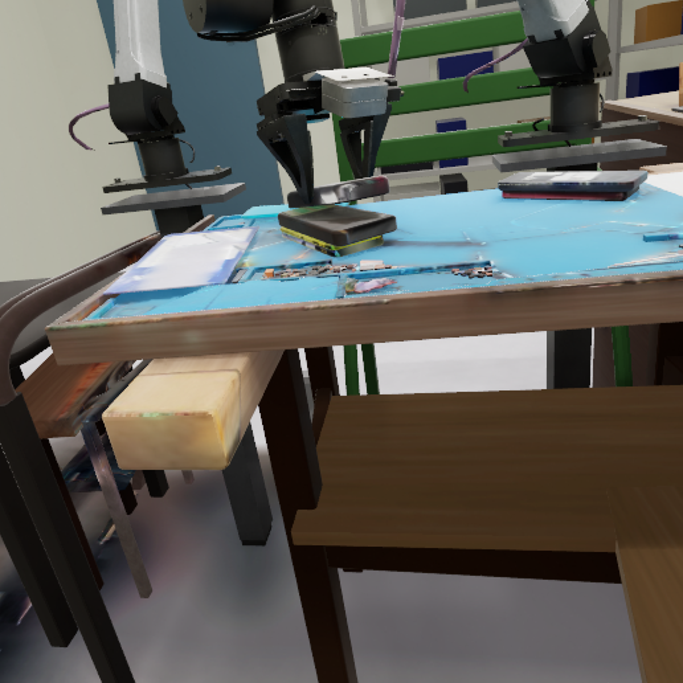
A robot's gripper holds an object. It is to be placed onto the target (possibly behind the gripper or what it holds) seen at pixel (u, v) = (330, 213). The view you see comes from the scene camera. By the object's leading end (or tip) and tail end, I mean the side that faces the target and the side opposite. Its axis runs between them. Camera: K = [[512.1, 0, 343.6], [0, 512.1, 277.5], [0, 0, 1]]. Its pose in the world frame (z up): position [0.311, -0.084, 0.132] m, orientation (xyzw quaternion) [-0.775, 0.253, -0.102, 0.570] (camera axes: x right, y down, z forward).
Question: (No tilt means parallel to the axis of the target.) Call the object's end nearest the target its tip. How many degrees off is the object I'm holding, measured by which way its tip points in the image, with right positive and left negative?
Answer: 3°
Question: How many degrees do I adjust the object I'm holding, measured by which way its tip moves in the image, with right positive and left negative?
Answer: -3°
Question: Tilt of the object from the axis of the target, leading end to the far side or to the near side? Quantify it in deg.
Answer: near side, 8°
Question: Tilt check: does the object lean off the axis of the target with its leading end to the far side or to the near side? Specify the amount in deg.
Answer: near side, 8°
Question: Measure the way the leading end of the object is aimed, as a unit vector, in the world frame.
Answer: [-0.03, -0.14, -0.99]
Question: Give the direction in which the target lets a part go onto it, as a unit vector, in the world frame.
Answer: [0.00, 0.00, -1.00]
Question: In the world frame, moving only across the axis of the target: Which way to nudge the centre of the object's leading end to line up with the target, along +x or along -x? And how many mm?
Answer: -x, 7.4 mm
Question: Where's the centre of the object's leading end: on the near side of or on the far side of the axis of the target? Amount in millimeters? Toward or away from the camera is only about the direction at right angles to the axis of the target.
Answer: Unclear from this view: somewhere between 11.0 mm to the near side and 14.0 mm to the far side. I'd look again from closer, or from another side.
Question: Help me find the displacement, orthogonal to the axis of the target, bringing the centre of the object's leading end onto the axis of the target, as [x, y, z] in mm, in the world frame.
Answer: [-7.4, 0.0, 0.0]
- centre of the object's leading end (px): (335, 201)
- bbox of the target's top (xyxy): [274, 200, 396, 231]
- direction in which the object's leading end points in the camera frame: [0.18, 0.96, 0.19]
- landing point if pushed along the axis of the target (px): (337, 212)
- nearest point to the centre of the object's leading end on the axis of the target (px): (329, 202)
